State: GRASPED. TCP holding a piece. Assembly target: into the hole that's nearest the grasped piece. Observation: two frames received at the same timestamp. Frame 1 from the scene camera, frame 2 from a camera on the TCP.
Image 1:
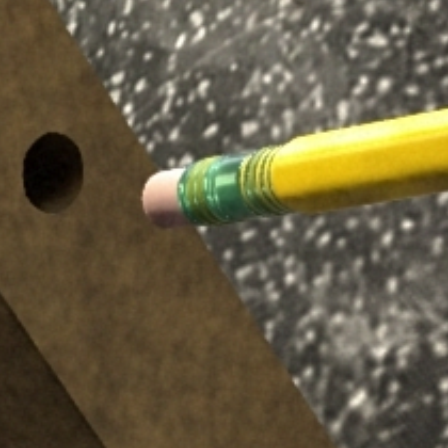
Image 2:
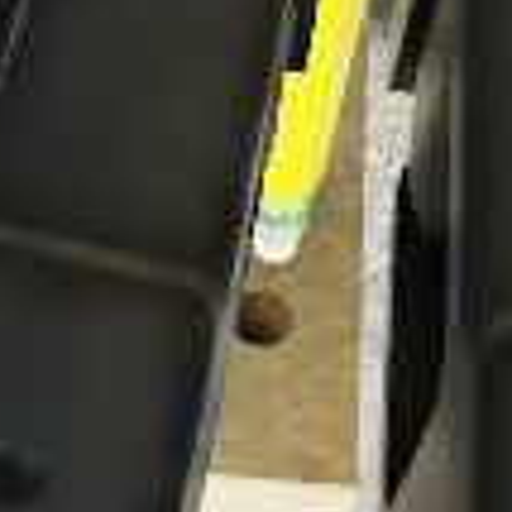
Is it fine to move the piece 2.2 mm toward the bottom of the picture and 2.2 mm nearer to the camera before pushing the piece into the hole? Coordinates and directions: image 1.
Not yet. That move goes the wrong way. Swing the piece's tail end 8.6° toward the bottom of the picture and 7.3° further from the camera, pivoting on its leading end. Move the piece 2.2 mm toward the top of the picture and 2.2 mm nearer to the camera. Then push it straight in.
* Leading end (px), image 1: (162, 201)
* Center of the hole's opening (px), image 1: (53, 172)
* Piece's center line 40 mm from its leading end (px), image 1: (397, 159)
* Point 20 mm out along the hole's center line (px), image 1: (176, 181)
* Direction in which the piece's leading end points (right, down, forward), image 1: [-0.53, 0.07, 0.85]
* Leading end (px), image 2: (274, 242)
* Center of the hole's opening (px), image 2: (261, 318)
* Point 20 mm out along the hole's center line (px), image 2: (276, 245)
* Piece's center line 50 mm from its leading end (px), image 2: (308, 78)
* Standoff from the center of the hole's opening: 15.7 mm
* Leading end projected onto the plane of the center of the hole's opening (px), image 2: (263, 300)
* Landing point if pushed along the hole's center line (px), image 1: (66, 193)
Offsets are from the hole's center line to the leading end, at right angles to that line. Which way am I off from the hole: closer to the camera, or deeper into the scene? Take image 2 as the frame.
Deeper into the scene.
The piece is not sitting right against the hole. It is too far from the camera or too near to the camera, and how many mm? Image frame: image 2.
Too far from the camera, by 3.1 mm.
